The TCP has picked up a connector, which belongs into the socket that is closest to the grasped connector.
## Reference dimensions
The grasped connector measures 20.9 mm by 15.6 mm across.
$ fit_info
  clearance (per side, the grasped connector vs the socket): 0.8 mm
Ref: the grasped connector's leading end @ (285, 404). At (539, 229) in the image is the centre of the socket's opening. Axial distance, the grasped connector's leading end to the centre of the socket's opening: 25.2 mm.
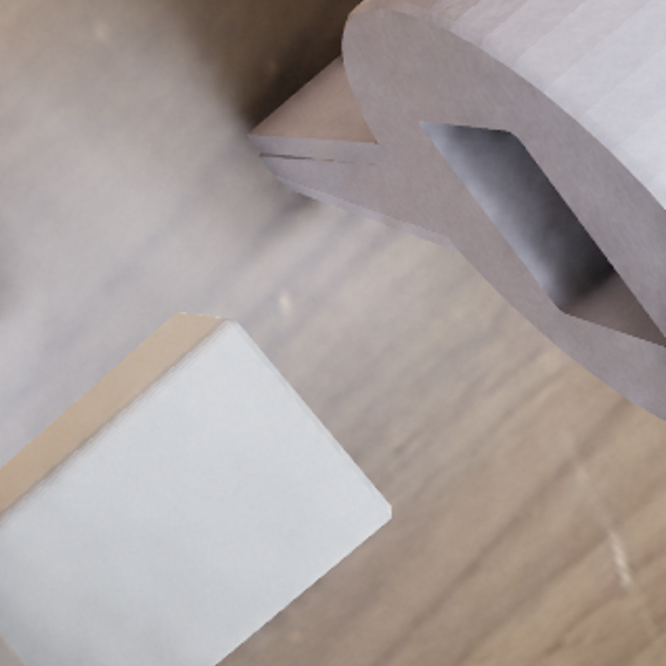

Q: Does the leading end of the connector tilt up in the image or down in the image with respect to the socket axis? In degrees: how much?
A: up, 1 degree
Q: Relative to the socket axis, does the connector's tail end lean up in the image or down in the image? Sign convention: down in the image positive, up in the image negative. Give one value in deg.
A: 1
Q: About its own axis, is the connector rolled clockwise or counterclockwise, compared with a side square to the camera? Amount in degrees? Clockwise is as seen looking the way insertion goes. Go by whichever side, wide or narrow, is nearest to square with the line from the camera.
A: clockwise, 17 degrees
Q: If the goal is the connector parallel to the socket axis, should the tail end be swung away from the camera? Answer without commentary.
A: yes
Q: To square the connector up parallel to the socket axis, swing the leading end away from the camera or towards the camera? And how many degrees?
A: towards, 4 degrees
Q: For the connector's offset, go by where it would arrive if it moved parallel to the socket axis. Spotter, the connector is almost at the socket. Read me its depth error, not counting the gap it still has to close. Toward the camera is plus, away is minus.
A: +2.3 mm
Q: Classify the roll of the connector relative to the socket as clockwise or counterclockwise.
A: counterclockwise
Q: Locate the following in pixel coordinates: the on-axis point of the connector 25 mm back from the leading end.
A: (58, 602)
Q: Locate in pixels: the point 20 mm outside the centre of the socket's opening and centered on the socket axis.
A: (349, 386)
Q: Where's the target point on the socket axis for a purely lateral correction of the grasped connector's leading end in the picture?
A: (301, 426)
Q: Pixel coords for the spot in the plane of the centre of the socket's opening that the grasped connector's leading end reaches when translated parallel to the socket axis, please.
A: (526, 204)
